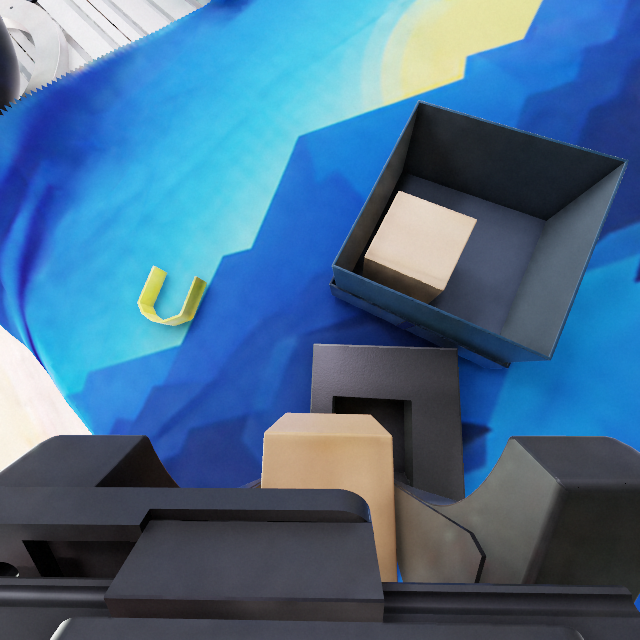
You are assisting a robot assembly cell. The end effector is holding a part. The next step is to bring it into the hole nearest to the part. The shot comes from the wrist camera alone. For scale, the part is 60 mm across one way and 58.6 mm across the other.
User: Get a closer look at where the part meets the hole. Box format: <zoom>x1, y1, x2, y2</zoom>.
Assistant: <zoom>210, 350, 460, 600</zoom>
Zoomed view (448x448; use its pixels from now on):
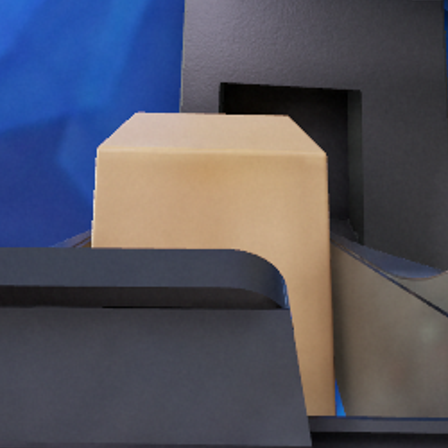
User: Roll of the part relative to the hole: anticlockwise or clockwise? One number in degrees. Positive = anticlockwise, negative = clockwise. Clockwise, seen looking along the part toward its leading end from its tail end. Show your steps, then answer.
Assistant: Across its leading end, its midline runs from (131, 197) to (291, 202)
Matched to the hole, that would run from (131, 194) to (291, 204)
So it's rolled about 2° anticlockwise
Answer: 2
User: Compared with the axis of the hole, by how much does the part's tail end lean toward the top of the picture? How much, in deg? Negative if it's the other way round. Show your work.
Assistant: Leading end at (210, 199)
30 mm back along its center line: (210, 232)
If it were straight, that would be at (202, 234)
The difference has a component of 1.9 px toward the top of the picture
At about 3.61 px/mm, that's 1.9 / 3.61 = 0.5 mm
Its tail end leans asin(0.5 / 30) = 1° that way, so its leading end points toward the bottom of the picture
Answer: 1
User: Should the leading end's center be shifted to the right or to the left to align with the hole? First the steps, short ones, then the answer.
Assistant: Leading end at (210, 199), hole at (288, 162)
Gap along the axis ≈ 31.5 mm
Pushed straight in, it lands at (217, 174)
Its miss has a component of 71.6 px to the left
Scale that way ≈ 2.34 px/mm
Offset = 71.6 / 2.34 = 30.6 mm
Answer: Right
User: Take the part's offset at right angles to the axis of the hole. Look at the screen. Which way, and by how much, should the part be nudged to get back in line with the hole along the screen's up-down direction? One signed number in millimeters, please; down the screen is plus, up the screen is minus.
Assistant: -5.9 mm
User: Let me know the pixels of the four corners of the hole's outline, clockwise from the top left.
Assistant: (219, 82), (361, 90), (364, 250), (214, 235)
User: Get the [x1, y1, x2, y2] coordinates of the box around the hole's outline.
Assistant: [214, 82, 364, 250]
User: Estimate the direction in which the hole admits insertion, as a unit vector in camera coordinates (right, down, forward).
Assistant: [0.12, 0.18, 0.98]
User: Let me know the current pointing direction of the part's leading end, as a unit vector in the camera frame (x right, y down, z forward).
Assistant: [0.03, 0.20, 0.98]
